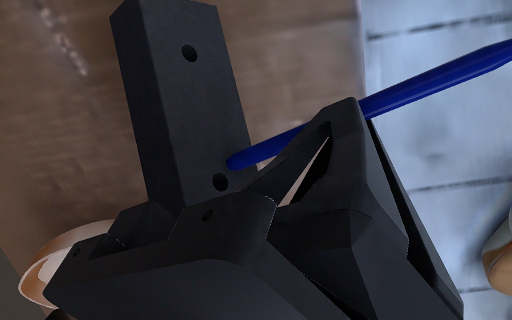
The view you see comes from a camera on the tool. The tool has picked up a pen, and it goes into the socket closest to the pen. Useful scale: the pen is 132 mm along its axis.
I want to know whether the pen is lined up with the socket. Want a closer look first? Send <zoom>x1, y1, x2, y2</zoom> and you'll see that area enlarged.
<zoom>180, 110, 280, 210</zoom>
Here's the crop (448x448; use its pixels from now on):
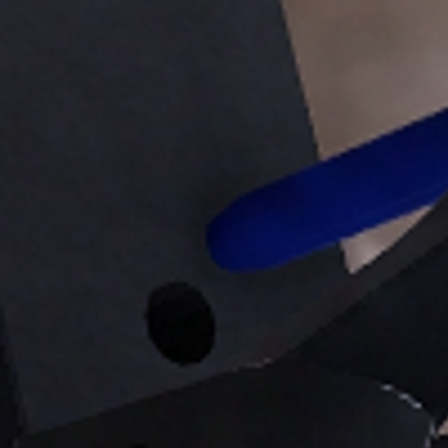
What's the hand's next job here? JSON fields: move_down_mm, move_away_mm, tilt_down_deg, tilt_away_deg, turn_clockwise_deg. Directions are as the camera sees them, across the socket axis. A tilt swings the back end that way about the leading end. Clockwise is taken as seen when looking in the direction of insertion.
{"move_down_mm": 5.6, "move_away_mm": -8.8, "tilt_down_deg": 0, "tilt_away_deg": -7, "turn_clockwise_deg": 0}
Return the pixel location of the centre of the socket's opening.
(181, 322)
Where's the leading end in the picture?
(226, 244)
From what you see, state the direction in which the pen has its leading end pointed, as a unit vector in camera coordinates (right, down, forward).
[-0.74, 0.30, 0.60]
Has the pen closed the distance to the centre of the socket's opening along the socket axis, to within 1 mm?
yes
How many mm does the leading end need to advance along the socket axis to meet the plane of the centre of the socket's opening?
0.8 mm
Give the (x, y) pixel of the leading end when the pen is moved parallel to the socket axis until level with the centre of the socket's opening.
(221, 246)
